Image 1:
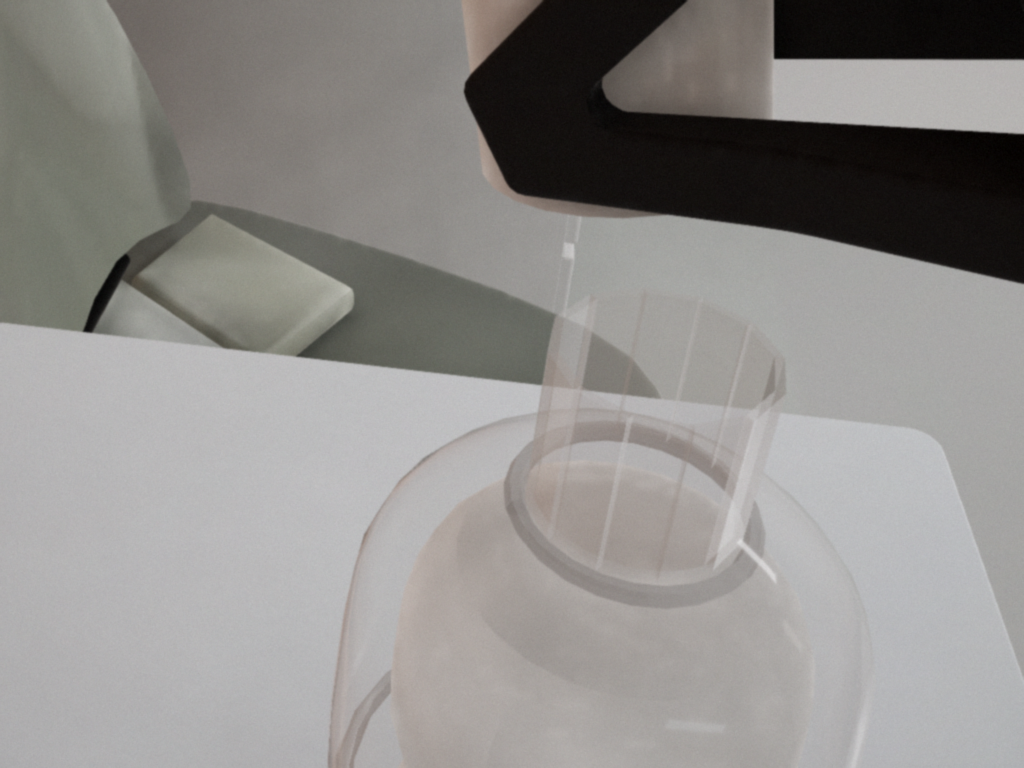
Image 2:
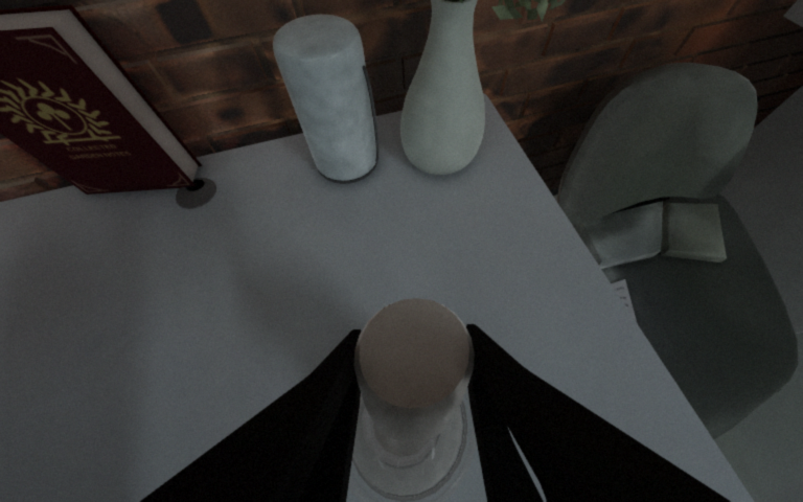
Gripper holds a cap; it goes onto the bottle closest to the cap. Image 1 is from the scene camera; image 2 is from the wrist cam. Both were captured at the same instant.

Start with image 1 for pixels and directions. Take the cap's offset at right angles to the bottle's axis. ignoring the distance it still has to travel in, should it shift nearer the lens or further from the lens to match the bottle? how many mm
nearer the lens, 6.8 mm
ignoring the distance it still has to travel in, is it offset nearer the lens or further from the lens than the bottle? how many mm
further from the lens, 6.8 mm
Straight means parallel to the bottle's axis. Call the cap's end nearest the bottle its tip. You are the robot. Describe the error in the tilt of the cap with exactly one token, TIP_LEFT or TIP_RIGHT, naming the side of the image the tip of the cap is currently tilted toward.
TIP_RIGHT
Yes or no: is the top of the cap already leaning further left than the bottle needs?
yes
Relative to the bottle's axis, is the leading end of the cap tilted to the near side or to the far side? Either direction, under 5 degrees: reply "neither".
neither
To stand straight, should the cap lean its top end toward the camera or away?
toward
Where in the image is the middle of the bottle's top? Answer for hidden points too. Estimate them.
(668, 354)
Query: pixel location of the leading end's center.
(625, 155)
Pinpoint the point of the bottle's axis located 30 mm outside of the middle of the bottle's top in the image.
(713, 152)
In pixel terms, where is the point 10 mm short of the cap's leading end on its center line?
(621, 80)
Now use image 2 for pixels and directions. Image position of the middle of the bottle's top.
(401, 419)
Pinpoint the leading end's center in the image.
(413, 383)
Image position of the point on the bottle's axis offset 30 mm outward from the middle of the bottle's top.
(397, 418)
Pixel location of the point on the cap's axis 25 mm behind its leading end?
(413, 354)
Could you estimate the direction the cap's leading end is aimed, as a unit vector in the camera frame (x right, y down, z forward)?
[0.02, 0.66, 0.75]
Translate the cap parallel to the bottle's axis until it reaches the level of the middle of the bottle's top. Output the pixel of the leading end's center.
(413, 389)
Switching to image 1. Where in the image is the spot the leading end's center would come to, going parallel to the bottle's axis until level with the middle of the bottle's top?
(596, 311)
